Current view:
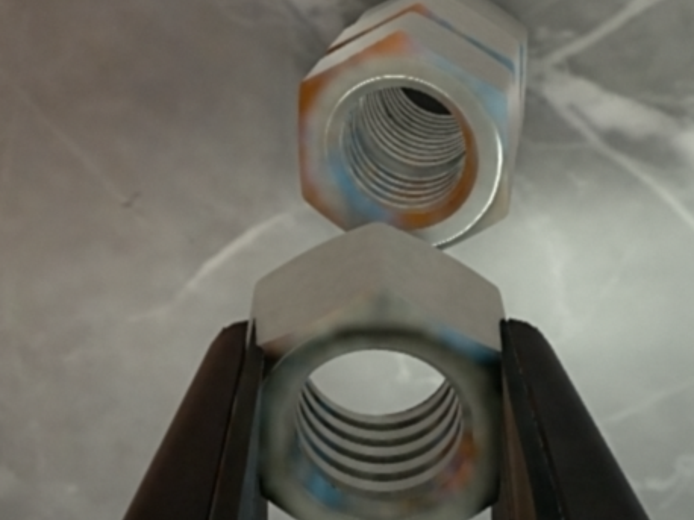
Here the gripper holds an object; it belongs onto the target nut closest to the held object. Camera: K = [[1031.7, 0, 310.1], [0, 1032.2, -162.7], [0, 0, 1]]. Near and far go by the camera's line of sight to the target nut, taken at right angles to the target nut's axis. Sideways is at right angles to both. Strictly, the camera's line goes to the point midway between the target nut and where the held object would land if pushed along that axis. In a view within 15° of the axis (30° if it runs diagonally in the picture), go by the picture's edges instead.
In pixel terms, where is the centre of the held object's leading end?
(375, 338)
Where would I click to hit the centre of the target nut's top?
(397, 154)
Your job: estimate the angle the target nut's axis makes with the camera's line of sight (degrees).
24
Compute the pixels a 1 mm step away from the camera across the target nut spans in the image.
8.6
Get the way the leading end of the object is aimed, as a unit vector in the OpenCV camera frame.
[0.04, -0.19, 0.98]
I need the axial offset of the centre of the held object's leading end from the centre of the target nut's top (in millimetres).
15.3
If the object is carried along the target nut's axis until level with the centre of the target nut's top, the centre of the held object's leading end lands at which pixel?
(402, 263)
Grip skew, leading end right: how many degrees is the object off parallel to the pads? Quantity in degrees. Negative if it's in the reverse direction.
0
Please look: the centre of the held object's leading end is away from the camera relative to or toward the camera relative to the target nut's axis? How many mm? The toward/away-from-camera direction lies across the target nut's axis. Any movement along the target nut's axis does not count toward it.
11.4 mm away
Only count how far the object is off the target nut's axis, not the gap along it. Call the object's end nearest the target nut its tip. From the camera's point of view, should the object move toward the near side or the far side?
Toward the near side.
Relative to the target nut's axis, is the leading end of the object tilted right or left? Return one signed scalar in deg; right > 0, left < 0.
-14
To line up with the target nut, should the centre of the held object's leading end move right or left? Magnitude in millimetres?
5.0 mm left
